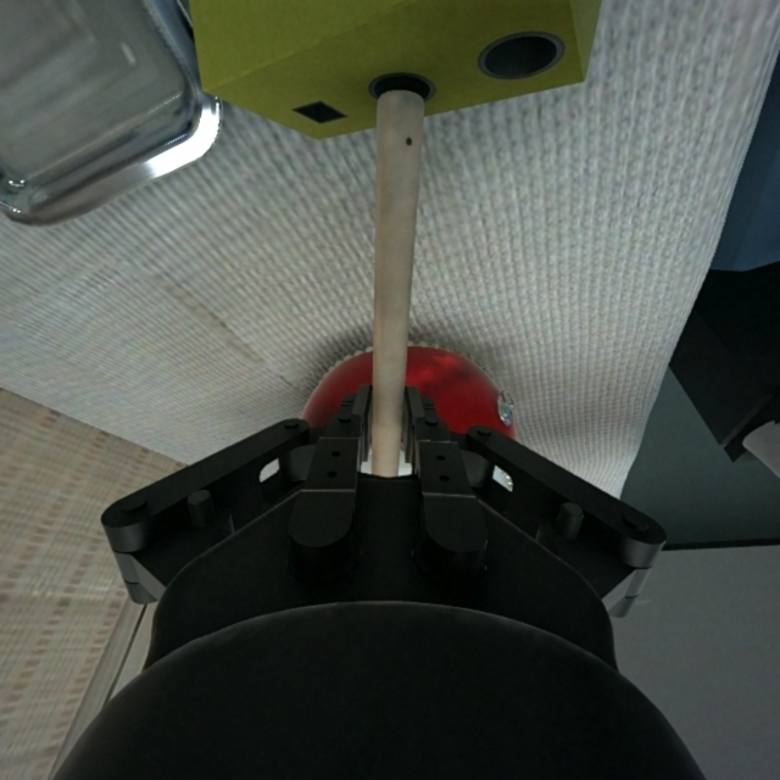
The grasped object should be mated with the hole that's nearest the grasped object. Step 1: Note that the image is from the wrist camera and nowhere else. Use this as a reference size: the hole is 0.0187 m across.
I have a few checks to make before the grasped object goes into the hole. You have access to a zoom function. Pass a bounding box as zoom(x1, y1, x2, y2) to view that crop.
zoom(220, 0, 520, 300)
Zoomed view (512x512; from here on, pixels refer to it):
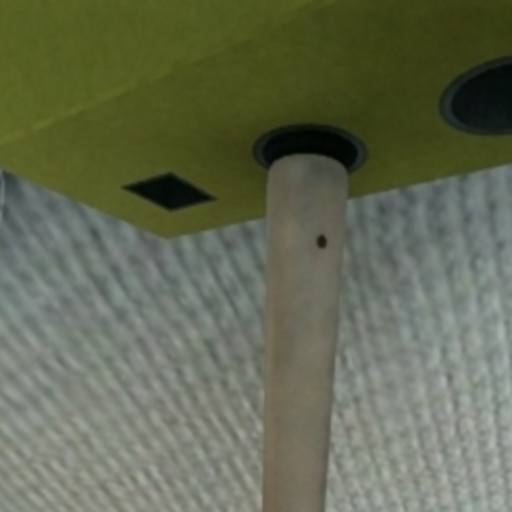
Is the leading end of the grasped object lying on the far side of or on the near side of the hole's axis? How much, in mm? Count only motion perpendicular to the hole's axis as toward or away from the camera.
Near side, 4 mm
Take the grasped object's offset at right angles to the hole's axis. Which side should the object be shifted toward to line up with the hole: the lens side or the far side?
the far side
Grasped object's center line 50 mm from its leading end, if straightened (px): (298, 446)
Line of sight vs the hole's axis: 69.1 degrees
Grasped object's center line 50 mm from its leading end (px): (296, 444)
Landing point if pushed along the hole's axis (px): (309, 143)
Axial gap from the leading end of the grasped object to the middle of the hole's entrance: 3 mm
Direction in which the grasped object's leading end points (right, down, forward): [0.04, -0.88, -0.48]
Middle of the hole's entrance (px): (310, 154)
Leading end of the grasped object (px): (308, 163)
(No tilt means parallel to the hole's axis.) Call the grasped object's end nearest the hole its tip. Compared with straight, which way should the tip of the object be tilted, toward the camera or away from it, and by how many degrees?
Away from the camera, 6.2°
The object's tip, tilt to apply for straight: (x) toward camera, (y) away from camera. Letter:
y
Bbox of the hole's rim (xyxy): [262, 129, 357, 176]
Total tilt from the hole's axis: 6.3 degrees
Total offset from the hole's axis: 4 mm
